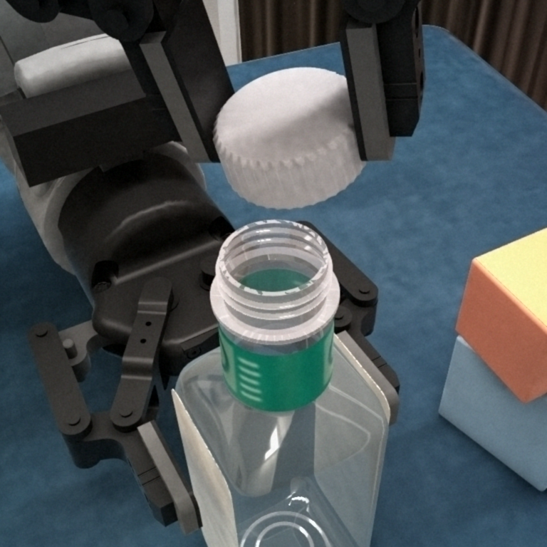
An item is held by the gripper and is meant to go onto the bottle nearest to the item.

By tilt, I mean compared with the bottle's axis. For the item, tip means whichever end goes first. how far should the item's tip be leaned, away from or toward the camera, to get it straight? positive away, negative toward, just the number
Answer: -6°

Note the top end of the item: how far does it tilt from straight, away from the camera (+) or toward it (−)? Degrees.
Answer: -6°

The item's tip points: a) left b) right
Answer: b

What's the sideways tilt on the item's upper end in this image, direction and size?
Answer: Left, 12°

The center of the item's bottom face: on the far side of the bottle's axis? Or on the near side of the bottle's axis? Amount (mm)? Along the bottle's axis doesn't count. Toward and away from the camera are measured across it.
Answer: far side, 4.5 mm

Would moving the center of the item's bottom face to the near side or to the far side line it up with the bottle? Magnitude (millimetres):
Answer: near side, 4.5 mm

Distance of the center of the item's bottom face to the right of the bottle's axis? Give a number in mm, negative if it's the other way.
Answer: +6.7

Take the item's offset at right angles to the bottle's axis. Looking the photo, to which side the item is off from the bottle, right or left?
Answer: Right
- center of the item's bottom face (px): (297, 155)
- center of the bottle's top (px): (273, 255)
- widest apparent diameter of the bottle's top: 110 px
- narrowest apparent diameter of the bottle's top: 76 px
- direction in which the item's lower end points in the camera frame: [0.23, 0.61, 0.76]
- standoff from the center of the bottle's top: 30.0 mm
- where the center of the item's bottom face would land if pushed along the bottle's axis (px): (297, 244)
